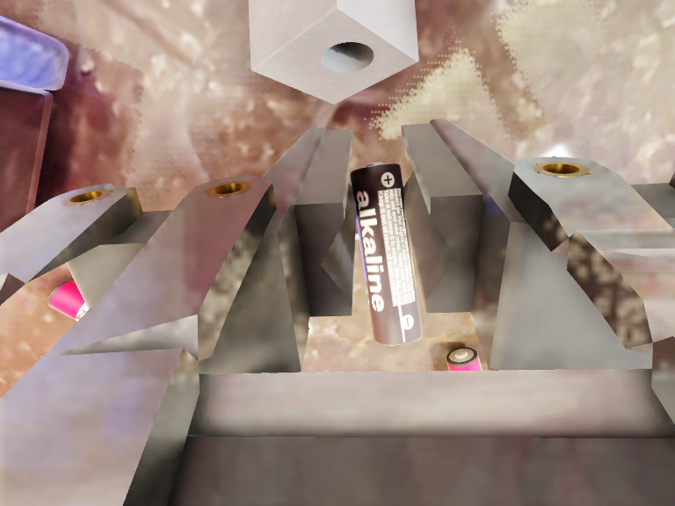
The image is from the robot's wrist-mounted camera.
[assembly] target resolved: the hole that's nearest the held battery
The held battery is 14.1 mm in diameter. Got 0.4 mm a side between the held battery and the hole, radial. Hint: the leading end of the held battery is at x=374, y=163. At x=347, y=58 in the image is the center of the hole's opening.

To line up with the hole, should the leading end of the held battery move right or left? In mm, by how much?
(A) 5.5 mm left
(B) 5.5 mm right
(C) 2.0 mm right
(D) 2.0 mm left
A
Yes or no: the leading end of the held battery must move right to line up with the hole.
No
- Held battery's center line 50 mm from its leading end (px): x=398, y=337
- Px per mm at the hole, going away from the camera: 2.0
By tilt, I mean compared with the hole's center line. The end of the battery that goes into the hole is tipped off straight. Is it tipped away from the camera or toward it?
toward
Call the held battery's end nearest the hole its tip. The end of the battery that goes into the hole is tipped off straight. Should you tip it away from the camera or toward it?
away
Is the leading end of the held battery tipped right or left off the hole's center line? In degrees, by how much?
Left, 5°
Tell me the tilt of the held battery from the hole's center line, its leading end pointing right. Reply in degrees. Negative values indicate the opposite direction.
-5
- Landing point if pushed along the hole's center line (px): x=367, y=57
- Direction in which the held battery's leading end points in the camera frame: [-0.15, -0.98, -0.09]
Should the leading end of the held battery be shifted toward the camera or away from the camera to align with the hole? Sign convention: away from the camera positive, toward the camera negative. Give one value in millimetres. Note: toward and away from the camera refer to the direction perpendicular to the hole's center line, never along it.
-0.7
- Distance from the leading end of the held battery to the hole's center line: 5.5 mm
